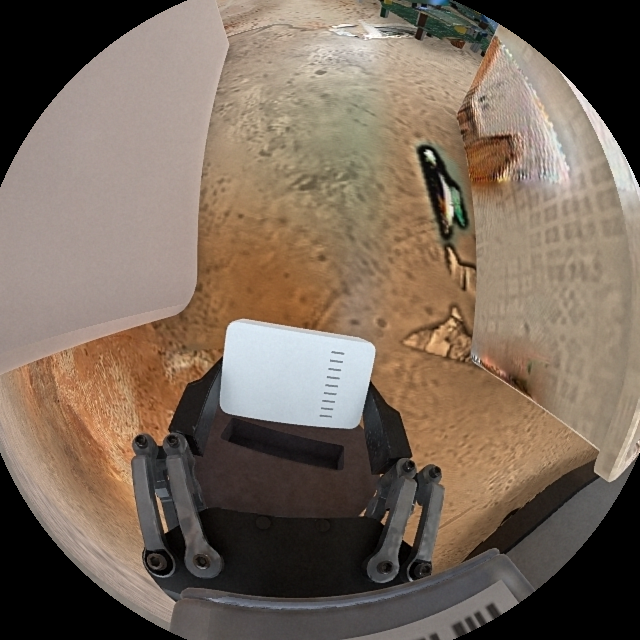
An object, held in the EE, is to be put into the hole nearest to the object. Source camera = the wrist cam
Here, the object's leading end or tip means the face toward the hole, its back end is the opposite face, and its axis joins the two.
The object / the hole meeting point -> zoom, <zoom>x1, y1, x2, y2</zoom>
<zoom>160, 280, 400, 520</zoom>
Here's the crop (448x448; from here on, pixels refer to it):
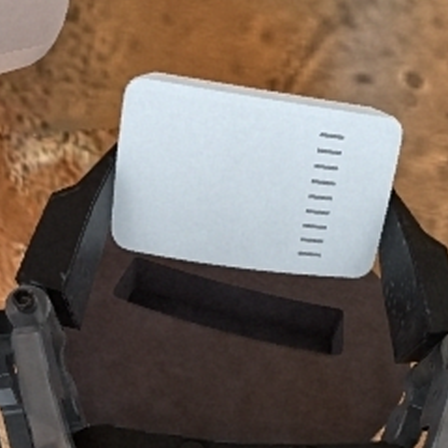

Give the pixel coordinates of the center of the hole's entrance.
[230, 307]

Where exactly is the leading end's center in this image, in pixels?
[241, 254]

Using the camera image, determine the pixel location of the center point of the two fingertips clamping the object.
[255, 152]

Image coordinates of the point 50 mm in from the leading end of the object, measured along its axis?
[266, 99]

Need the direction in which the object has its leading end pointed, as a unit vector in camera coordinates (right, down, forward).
[-0.17, 0.98, 0.03]

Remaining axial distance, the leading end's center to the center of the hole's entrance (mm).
26.7 mm

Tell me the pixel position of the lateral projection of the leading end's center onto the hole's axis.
[241, 253]

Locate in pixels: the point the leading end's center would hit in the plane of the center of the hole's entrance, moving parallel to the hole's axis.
[231, 309]

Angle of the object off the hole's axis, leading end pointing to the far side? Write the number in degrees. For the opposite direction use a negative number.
-15

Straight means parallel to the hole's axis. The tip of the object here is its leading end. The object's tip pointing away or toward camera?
toward

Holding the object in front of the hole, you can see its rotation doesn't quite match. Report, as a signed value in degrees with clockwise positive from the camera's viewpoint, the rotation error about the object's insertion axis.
-11 degrees

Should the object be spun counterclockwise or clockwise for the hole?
Clockwise

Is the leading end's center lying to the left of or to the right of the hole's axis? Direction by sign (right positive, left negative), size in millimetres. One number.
0.3

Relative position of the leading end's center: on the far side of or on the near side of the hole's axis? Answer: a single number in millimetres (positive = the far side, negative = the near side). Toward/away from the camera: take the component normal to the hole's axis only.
-0.6
